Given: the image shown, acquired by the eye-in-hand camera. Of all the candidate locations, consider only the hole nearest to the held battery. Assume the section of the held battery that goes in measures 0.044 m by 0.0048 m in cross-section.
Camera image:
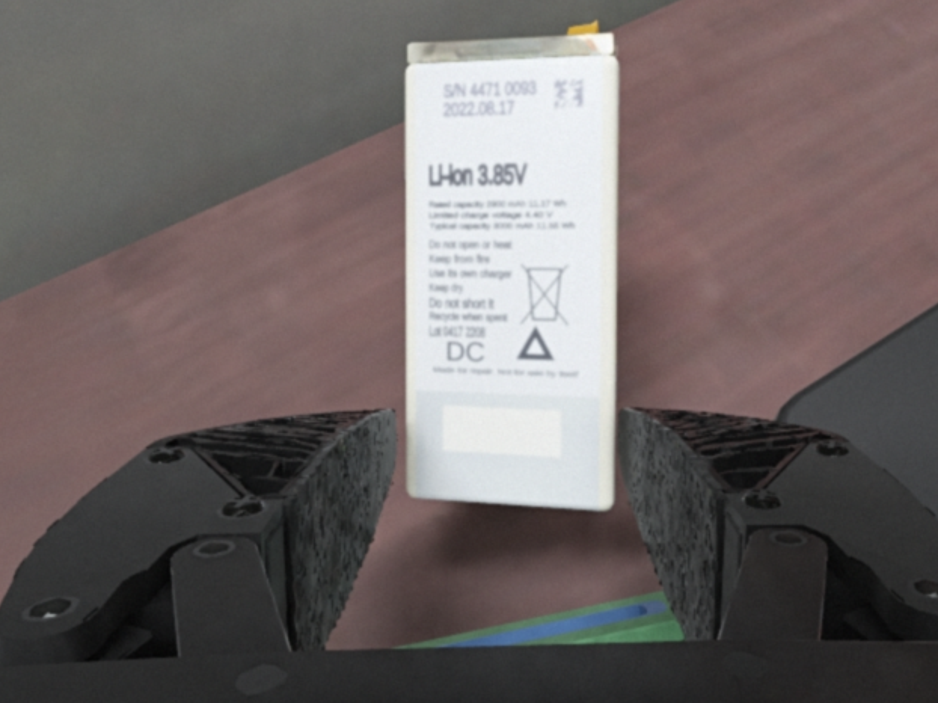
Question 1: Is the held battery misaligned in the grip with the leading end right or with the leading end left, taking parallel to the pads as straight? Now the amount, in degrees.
0°
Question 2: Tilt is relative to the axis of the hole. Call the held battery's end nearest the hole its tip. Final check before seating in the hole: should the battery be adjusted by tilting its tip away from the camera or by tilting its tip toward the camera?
It should be adjusted by tilting its tip 12° toward the camera.
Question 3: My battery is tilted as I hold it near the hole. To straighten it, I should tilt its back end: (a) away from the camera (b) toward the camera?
a
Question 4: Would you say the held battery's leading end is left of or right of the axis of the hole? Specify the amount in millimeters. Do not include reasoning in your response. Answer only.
0 mm
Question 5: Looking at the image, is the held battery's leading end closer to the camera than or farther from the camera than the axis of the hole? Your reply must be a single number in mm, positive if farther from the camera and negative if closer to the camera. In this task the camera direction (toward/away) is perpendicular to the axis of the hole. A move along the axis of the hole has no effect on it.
-5
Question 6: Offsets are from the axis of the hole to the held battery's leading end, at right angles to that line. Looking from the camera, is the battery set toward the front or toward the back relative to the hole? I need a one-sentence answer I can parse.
It is set toward the front.
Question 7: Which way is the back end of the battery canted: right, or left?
It's canted right.
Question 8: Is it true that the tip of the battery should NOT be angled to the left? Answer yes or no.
yes
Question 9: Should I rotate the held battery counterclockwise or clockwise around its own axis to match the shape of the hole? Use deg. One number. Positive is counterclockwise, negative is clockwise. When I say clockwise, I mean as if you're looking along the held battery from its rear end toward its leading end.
17
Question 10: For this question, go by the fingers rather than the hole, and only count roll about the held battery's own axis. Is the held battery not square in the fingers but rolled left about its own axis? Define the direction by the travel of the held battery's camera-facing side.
Yes
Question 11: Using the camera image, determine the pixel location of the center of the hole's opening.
(529, 633)
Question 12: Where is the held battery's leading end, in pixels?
(508, 503)
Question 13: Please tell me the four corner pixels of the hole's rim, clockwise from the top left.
(413, 652), (642, 603), (650, 613), (407, 666)
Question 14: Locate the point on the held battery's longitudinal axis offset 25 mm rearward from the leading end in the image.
(508, 382)
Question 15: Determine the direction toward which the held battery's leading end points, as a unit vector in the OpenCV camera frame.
[-0.01, 1.00, 0.05]
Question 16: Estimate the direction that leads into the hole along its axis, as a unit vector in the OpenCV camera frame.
[0.19, 0.97, -0.14]
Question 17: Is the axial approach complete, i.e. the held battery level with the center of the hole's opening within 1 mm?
No
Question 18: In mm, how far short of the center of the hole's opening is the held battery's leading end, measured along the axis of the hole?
27 mm
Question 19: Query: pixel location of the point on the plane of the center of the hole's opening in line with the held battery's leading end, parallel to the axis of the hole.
(532, 639)
